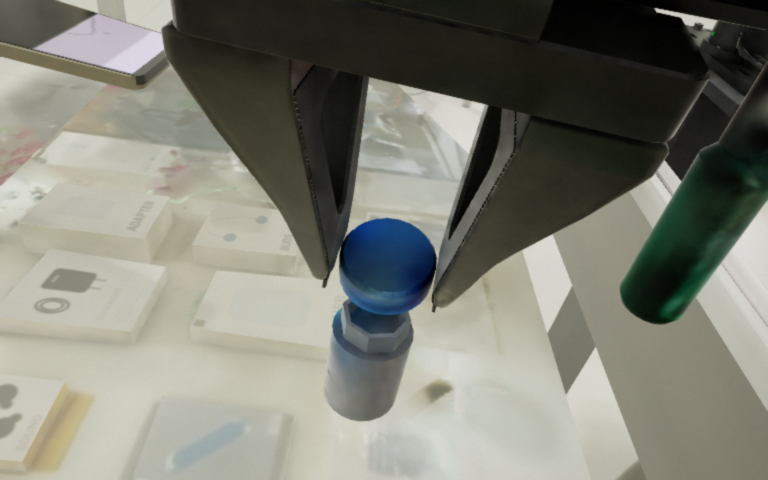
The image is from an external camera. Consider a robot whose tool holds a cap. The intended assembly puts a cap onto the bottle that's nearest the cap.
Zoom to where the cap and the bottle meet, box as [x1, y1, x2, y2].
[290, 170, 480, 360]
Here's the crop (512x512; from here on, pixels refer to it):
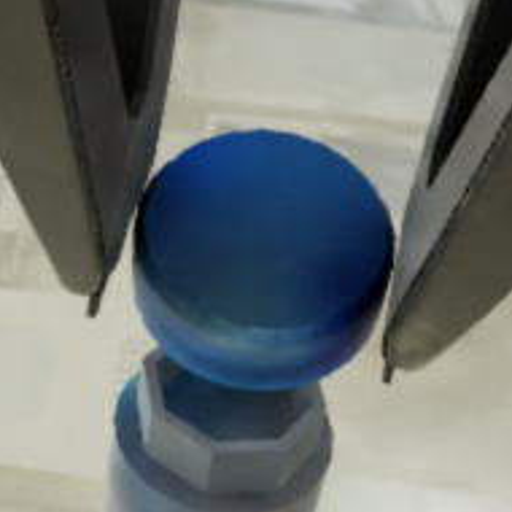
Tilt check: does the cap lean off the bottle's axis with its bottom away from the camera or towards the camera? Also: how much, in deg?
Away, 15°
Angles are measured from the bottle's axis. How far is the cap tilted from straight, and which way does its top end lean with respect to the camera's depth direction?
15 degrees, top end toward the camera
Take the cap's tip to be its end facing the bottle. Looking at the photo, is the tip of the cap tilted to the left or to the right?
To the right.
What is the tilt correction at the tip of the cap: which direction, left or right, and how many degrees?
Left, 2°
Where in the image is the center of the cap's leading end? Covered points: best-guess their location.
(258, 279)
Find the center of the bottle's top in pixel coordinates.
(234, 382)
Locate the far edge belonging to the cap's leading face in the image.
(278, 182)
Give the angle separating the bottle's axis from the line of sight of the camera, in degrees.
44°
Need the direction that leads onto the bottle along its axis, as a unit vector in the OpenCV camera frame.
[-0.16, 0.77, 0.62]
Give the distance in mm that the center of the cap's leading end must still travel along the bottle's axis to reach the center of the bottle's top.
15 mm
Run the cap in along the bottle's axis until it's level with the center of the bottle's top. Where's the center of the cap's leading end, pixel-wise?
(235, 382)
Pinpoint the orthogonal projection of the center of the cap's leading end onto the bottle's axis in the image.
(256, 279)
